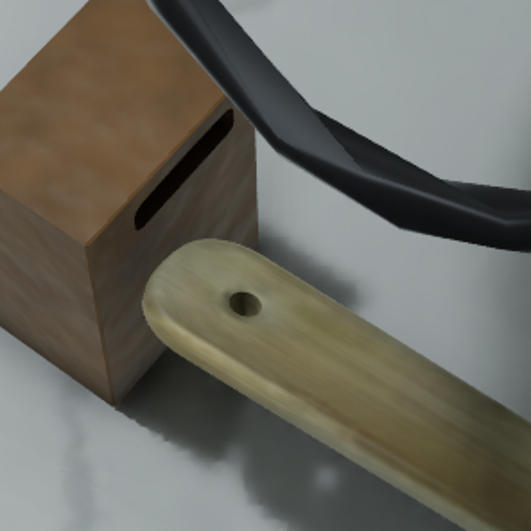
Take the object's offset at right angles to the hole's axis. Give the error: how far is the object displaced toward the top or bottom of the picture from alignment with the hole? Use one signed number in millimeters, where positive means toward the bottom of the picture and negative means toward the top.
+17.7 mm
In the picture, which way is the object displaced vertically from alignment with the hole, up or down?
Down
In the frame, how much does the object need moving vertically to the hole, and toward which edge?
17.7 mm, toward the top edge
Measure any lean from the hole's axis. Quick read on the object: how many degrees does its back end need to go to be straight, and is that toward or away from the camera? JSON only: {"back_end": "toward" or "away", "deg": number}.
{"back_end": "toward", "deg": 5}
